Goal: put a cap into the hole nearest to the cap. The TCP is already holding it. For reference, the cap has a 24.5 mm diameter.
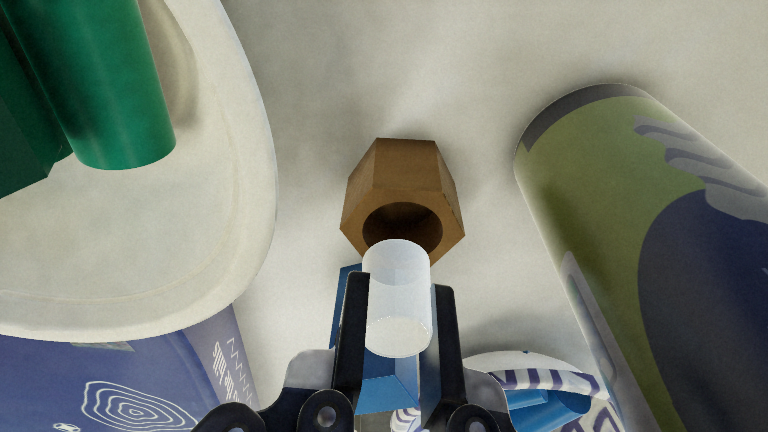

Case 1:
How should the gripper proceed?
Swing the cap's rear end 4° to the far side, pivoting on its leading end. Move the cap 2 mm right and 14 mm to the near side. Then push it straight in.
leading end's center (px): [395, 264]
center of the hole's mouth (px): [402, 233]
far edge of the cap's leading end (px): [396, 286]
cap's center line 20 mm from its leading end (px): [396, 307]
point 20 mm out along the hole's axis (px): [403, 278]
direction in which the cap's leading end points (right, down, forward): [0.02, -0.60, 0.80]
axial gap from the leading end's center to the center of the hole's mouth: 1 mm
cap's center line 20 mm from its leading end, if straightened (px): [395, 310]
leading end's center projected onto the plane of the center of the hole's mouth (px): [395, 261]
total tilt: 4°
